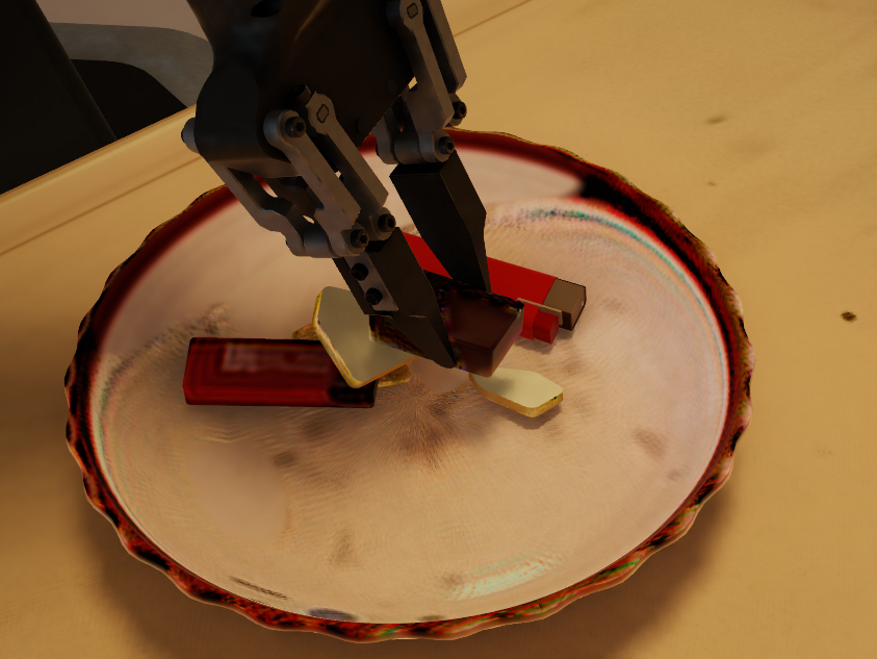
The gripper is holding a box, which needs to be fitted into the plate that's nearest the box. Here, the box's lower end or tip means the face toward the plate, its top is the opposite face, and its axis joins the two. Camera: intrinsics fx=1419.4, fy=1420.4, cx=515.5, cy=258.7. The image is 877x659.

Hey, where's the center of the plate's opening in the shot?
(412, 341)

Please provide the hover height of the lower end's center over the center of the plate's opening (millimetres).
3.9 mm

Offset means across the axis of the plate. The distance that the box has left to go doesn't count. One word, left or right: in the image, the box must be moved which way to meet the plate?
left

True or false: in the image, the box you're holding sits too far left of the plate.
False

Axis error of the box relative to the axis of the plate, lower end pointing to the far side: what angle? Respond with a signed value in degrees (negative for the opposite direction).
+2

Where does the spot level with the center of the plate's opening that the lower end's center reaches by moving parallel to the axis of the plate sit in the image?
(442, 340)

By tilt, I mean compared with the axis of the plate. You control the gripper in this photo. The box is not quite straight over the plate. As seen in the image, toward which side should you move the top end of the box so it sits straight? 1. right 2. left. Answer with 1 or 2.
2

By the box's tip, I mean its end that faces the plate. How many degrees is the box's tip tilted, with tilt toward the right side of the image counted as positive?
-4°

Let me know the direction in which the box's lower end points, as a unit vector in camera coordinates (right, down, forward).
[-0.06, 0.73, 0.68]

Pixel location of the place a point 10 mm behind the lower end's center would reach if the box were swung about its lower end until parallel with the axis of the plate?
(441, 311)

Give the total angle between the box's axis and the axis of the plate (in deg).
4 deg
